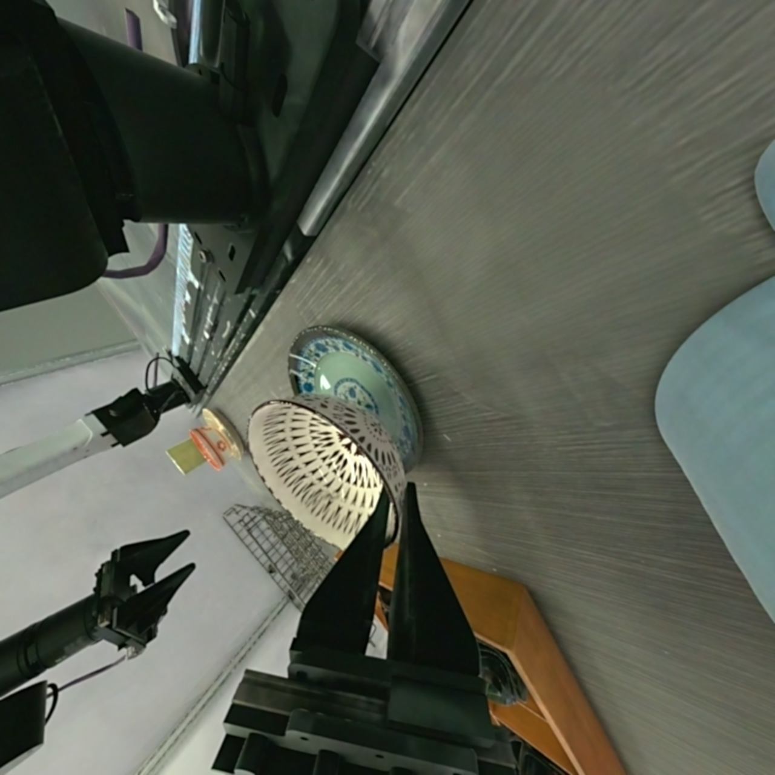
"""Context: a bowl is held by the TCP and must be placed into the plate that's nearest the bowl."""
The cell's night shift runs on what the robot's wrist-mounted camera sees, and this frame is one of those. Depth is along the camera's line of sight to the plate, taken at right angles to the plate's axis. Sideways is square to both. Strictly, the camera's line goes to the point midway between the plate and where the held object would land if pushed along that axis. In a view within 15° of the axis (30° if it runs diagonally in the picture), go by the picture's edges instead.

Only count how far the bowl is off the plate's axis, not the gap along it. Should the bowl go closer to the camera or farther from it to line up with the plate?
Farther
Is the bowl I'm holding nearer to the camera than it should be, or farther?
It's nearer than it should be.
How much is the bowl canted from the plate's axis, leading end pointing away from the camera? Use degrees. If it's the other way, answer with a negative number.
10
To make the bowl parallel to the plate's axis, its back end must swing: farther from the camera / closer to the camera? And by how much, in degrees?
10° farther
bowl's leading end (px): (364, 431)
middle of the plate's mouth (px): (344, 411)
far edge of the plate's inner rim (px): (318, 436)
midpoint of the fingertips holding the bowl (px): (397, 493)
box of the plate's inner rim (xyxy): [289, 331, 416, 476]
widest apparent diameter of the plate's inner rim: 168 px
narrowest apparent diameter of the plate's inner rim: 94 px
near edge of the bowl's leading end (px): (381, 418)
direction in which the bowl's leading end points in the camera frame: [0.45, -0.40, 0.80]
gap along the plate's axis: 8.0 mm
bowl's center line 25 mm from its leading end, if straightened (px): (343, 450)
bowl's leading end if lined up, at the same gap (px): (337, 416)
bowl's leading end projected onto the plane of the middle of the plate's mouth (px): (370, 425)
